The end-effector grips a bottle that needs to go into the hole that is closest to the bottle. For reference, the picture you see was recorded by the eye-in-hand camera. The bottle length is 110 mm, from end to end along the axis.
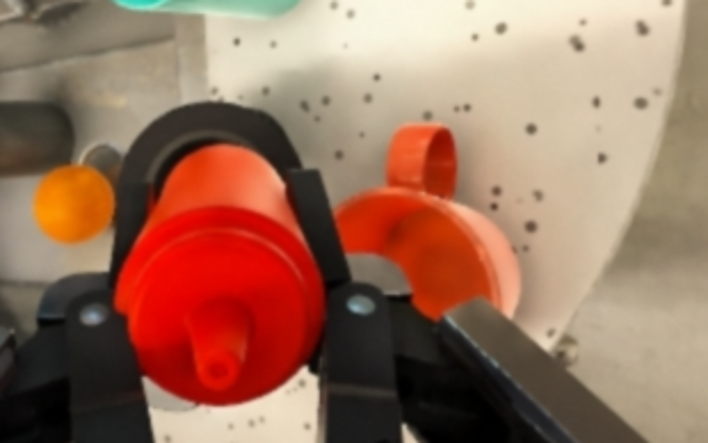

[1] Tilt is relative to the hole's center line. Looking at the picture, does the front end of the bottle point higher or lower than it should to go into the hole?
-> higher
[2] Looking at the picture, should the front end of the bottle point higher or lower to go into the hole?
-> lower
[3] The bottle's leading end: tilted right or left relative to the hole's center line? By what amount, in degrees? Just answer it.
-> 0°
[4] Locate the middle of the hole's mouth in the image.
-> (212, 197)
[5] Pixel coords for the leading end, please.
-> (224, 204)
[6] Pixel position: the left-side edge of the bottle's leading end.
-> (161, 204)
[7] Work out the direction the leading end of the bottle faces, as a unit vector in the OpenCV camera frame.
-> [-0.09, -0.15, 0.98]
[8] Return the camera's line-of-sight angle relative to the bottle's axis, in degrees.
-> 13°
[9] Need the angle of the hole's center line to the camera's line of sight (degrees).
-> 6°
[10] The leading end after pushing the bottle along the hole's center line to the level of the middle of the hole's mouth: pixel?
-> (220, 198)
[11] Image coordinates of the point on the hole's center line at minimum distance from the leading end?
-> (215, 202)
